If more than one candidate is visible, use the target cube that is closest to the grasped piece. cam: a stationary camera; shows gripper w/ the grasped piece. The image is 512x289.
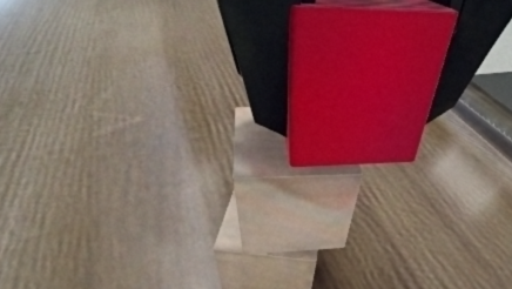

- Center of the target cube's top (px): [294, 136]
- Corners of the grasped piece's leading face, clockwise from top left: [279, 109], [378, 107], [416, 162], [290, 168]
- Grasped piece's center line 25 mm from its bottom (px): [353, 19]
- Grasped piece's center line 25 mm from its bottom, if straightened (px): [360, 24]
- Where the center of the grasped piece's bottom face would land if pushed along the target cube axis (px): [339, 142]
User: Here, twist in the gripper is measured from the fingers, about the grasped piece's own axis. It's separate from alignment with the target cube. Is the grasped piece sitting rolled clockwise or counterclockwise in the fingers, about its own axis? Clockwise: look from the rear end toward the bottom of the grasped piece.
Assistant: Clockwise
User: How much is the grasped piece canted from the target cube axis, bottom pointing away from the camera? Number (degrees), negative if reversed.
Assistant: -7
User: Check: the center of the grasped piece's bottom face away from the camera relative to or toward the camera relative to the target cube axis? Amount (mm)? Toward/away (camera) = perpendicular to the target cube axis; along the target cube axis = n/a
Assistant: Toward, 0.1 mm
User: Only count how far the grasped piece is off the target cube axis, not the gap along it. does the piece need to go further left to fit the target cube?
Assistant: yes
